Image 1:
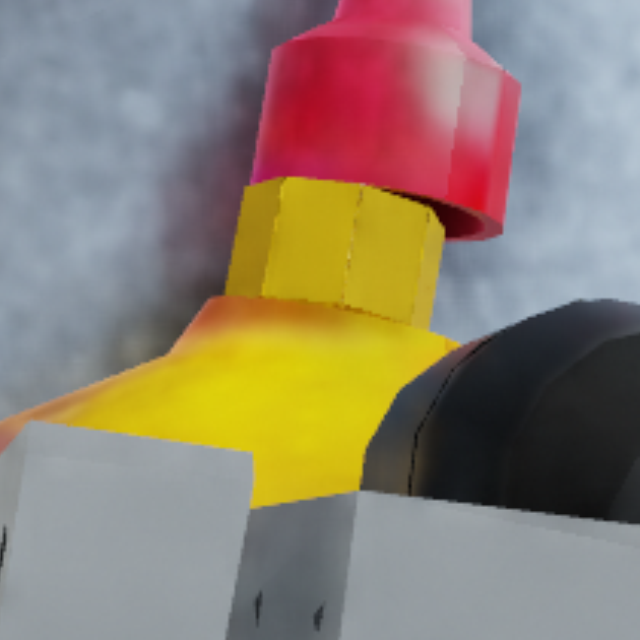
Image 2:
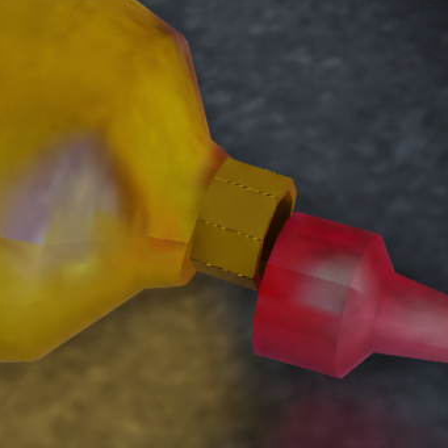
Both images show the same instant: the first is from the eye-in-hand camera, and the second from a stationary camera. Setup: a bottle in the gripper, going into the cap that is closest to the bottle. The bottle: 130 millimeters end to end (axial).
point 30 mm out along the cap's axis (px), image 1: [310, 599]
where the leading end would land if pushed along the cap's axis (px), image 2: [287, 238]
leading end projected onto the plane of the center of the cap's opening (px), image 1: [348, 188]
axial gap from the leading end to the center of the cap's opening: 1.6 mm
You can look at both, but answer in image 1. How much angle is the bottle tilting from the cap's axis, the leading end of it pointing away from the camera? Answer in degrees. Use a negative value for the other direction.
4
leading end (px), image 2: [275, 235]
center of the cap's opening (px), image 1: [376, 209]
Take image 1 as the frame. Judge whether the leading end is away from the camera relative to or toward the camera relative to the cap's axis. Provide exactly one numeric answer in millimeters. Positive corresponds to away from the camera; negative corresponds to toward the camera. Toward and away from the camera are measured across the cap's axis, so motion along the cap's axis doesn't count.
-6.0
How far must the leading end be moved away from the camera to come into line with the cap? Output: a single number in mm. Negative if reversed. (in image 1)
6.0
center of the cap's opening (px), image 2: [279, 283]
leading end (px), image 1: [345, 208]
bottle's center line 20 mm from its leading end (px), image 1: [299, 470]
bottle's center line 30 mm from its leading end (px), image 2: [67, 166]
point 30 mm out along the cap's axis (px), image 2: [72, 223]
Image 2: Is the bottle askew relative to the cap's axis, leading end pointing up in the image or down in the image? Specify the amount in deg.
down, 3 degrees
